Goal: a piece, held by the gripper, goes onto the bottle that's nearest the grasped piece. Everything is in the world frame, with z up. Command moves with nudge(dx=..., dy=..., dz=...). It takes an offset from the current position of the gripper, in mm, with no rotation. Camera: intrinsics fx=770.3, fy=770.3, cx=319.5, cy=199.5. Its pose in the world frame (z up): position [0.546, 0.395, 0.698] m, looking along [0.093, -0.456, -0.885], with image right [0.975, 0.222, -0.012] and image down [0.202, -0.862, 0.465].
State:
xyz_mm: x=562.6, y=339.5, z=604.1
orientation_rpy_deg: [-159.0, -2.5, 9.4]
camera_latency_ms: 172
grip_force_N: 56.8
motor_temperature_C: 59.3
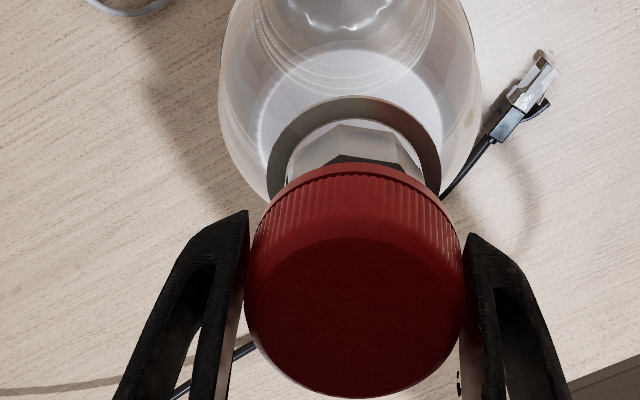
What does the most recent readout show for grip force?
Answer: 56.8 N
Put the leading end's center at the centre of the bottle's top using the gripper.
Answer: nudge(dx=1.3, dy=-3.1, dz=-15.9)
